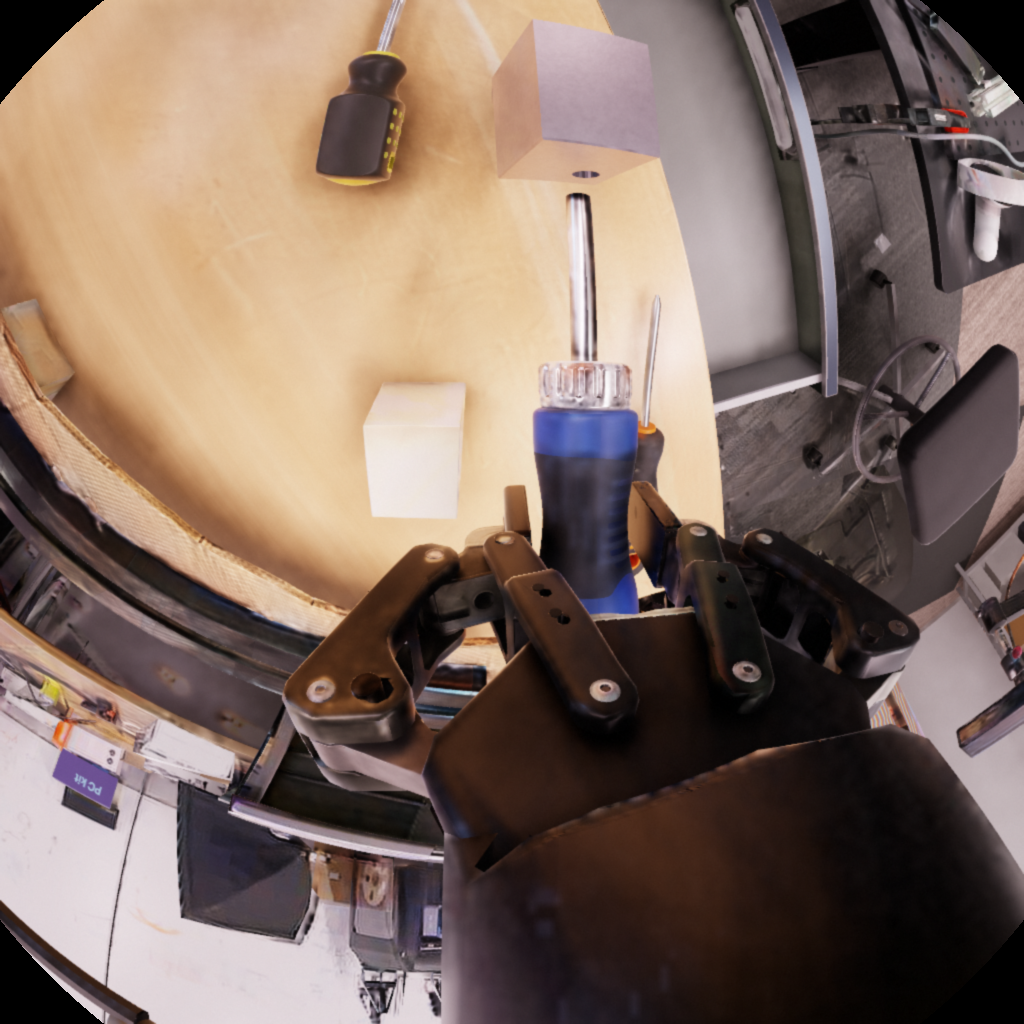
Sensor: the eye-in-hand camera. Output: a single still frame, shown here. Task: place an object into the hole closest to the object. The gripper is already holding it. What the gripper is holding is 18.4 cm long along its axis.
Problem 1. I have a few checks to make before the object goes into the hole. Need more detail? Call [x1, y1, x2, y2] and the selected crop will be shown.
[500, 160, 630, 290]
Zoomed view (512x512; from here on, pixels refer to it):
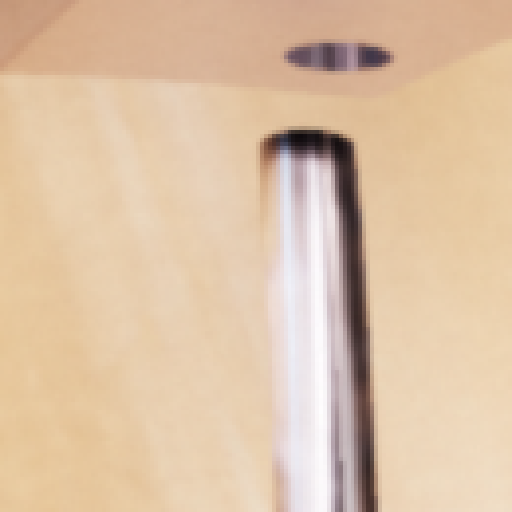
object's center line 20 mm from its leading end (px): (318,363)
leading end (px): (307,146)
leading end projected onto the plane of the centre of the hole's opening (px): (301,51)
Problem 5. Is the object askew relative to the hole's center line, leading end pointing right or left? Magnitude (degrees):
0°
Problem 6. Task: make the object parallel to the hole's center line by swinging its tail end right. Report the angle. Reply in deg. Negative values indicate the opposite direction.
0
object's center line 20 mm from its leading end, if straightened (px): (318,372)
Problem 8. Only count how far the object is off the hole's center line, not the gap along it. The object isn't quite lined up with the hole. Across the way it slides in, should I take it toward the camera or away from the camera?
away
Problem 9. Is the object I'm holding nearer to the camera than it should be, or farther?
It's nearer than it should be.
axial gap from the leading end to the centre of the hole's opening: 8.8 mm
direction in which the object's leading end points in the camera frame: [-0.02, -0.96, -0.27]
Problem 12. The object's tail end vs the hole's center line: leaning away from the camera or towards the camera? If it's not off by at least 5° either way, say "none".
towards
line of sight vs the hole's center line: 74°
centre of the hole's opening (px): (338,57)
